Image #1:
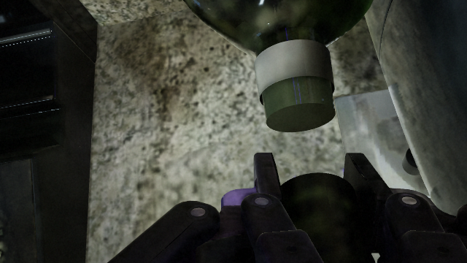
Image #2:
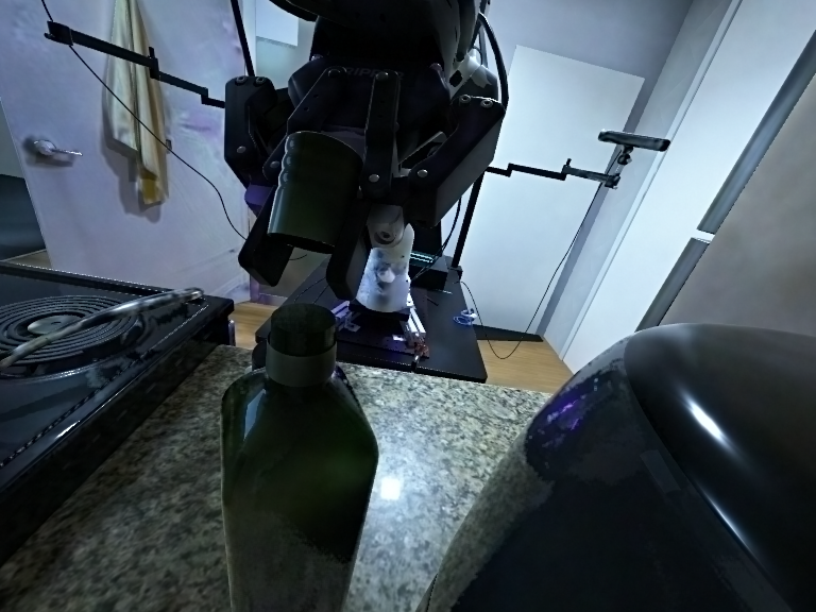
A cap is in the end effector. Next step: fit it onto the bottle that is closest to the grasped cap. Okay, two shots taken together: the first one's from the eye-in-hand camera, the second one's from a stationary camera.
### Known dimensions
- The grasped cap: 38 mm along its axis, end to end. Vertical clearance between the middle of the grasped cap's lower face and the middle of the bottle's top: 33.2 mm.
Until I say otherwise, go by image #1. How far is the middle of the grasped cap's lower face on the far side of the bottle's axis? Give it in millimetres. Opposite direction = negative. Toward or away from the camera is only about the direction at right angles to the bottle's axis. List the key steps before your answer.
Image #1: leading end at (313, 201), bottle at (300, 118)
Image #2: leading end at (308, 245), bottle at (304, 317)
Let g be the gap along the axis, d the offset away from image #1's camera, and s the offset to the right in image #1
s ≈ -0.2 mm
In image #1 it looks 30.6 mm out along the axis: 0.92 g + 0.4 d = 30.6
In image #2 it looks 28.8 mm out along the axis: 0.87 g - 0.48 d - 0.12 s = 28.8
Solving: g = 33.2 mm, d = 0.2 mm
Answer: 0.2

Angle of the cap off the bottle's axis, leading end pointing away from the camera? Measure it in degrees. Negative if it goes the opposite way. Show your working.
If it were straight, the cap would be seen about 78° from end-on
It's seen about 51° from end-on
Its rear end leans 78 - 51 = 27° nearer to the camera, so its leading end points further from the camera
Answer: 27
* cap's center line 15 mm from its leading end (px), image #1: (319, 236)
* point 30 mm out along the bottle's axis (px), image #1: (312, 193)
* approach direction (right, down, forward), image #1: [-0.08, -0.92, 0.39]
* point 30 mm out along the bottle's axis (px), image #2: (308, 252)
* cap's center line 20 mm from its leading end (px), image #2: (317, 196)
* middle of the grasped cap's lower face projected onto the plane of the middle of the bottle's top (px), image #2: (303, 317)
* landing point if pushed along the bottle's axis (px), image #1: (300, 119)

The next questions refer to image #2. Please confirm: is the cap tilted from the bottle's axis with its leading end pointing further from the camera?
no

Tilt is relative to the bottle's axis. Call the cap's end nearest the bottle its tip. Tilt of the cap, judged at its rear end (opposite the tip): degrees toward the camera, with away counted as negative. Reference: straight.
-26°
